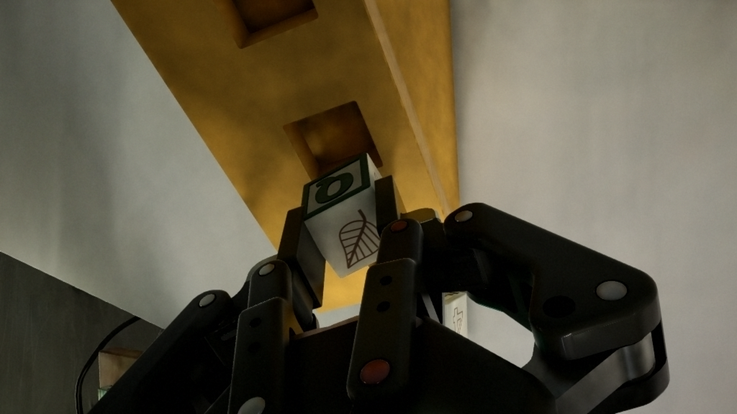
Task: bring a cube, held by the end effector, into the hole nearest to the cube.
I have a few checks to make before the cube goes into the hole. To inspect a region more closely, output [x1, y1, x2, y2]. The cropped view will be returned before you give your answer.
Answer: [200, 30, 430, 260]
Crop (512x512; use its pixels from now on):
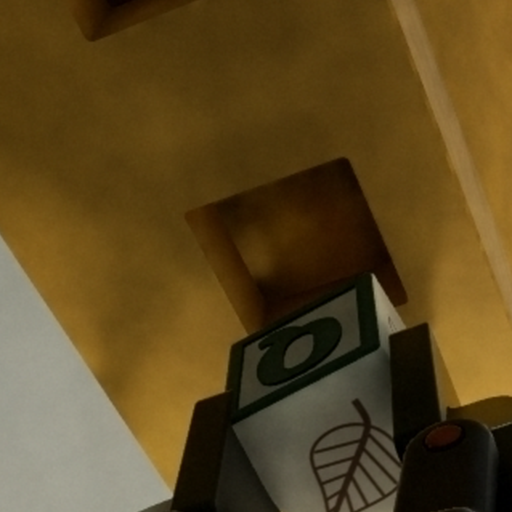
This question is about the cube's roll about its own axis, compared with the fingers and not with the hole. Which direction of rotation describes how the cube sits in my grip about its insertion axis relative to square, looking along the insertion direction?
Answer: Counterclockwise
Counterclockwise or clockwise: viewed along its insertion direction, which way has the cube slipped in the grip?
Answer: It has slipped counterclockwise in the grip.
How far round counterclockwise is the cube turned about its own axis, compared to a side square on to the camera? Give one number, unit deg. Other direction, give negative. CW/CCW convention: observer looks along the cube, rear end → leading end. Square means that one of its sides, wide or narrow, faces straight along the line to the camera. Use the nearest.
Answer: +28
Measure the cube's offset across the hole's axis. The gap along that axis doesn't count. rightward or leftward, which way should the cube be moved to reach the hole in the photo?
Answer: leftward
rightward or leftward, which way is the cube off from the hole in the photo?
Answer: rightward
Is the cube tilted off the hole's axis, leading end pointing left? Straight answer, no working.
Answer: yes
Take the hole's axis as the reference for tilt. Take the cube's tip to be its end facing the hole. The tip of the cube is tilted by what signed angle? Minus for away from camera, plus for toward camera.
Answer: -7°
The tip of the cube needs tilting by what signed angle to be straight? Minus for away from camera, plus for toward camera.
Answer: +7°
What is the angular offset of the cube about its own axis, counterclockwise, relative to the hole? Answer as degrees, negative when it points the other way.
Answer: +8
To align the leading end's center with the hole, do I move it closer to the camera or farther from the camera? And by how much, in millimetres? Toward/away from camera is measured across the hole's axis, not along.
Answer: closer, 13.4 mm
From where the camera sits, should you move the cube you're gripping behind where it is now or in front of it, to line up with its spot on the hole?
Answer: In front
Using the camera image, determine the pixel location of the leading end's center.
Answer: (339, 368)
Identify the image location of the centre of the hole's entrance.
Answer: (298, 258)
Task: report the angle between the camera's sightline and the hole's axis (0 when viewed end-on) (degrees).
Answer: 31 degrees
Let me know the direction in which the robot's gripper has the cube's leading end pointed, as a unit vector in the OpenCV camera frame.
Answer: [-0.05, -0.50, 0.86]
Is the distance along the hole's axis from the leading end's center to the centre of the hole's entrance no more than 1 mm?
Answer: no
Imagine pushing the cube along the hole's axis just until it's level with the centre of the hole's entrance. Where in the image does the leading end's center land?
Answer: (343, 323)
